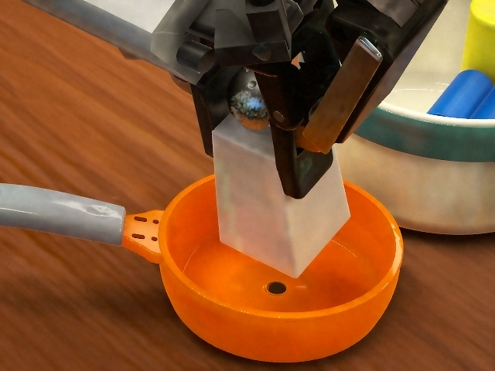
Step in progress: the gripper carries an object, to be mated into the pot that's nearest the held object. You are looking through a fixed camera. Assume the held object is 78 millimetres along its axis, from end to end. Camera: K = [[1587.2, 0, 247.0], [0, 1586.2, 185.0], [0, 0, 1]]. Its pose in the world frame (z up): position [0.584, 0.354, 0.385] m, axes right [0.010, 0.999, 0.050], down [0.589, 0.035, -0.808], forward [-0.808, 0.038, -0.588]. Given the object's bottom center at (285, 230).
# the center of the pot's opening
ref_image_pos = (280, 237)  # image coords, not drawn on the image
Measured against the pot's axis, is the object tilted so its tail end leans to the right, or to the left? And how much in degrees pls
left, 9 degrees

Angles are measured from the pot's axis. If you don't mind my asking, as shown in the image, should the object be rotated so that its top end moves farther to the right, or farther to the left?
Its top end should move 9° farther to the right.
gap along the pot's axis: 4.7 mm
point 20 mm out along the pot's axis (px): (284, 193)

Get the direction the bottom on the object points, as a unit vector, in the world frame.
[-0.18, 0.17, -0.97]
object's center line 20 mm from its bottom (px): (280, 192)
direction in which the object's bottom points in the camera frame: [0.12, 0.68, 0.72]
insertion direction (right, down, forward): [-0.05, 0.81, 0.59]
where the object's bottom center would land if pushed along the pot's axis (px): (284, 240)

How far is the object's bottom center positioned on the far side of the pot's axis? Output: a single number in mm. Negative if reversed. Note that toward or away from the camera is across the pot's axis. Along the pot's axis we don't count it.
-1.6

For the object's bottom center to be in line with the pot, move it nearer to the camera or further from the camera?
further
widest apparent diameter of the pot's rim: 230 px
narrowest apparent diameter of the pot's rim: 141 px

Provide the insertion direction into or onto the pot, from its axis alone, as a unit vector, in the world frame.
[0.00, 0.00, -1.00]

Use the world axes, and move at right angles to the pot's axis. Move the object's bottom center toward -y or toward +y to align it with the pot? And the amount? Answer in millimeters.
-y, 1.4 mm

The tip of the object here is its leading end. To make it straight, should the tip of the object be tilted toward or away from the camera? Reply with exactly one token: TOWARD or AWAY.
TOWARD

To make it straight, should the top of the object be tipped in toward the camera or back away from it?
It should be tipped 11 degrees back away from the camera.
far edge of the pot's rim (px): (286, 170)

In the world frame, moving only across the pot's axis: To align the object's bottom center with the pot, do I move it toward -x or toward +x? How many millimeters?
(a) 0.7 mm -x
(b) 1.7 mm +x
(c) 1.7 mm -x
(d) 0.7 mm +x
c
